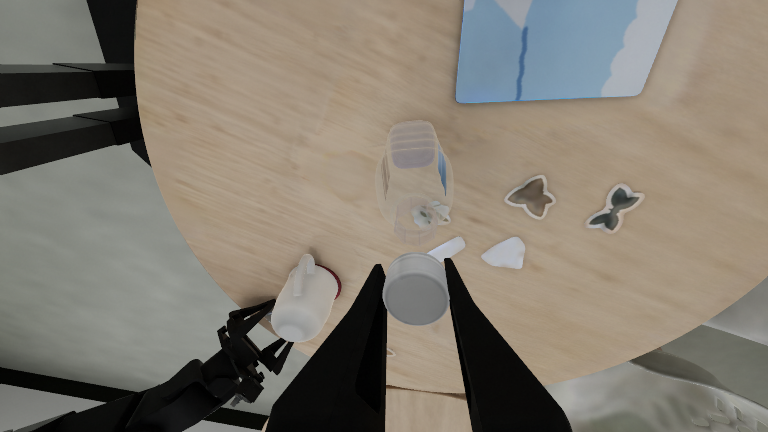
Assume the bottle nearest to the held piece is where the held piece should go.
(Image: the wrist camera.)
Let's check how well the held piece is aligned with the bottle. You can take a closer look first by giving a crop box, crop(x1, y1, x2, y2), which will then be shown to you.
crop(340, 150, 520, 330)
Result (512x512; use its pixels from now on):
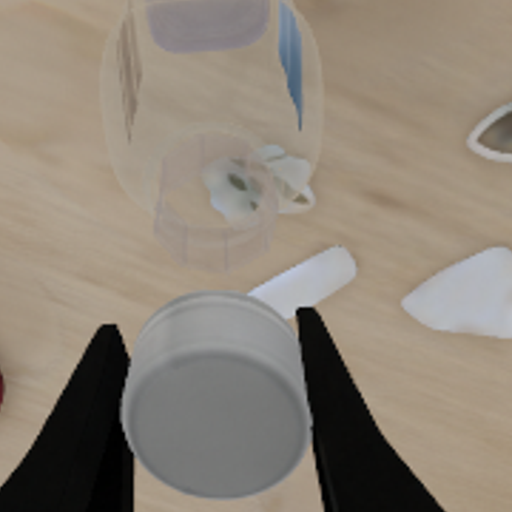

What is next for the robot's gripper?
Swing the held piece's back end 8 degrees to the far side, pivoting on its leading end. Shift the held piece 15.3 mm to the near side. Then guide it straight on.
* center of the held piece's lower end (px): (217, 357)
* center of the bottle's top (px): (214, 222)
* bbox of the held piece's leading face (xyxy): [137, 285, 300, 424]
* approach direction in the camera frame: [0.09, -0.48, 0.87]
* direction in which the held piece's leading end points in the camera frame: [0.13, -0.35, 0.93]
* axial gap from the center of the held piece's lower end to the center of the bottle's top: 24.8 mm
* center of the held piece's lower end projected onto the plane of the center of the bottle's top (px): (215, 282)
